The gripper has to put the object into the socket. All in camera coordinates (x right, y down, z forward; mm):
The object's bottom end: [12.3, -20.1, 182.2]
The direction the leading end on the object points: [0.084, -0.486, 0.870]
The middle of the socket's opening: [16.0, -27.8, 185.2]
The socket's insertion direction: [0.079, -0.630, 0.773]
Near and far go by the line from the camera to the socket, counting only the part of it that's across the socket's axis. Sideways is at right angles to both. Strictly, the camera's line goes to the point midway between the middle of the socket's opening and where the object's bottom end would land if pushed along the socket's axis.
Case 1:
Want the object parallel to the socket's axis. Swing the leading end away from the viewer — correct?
no
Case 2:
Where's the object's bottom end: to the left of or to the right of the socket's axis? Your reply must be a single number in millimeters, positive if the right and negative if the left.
-3.2
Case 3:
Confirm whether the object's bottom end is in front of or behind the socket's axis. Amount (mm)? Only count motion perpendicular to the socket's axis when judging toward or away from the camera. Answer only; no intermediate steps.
behind, 4.0 mm
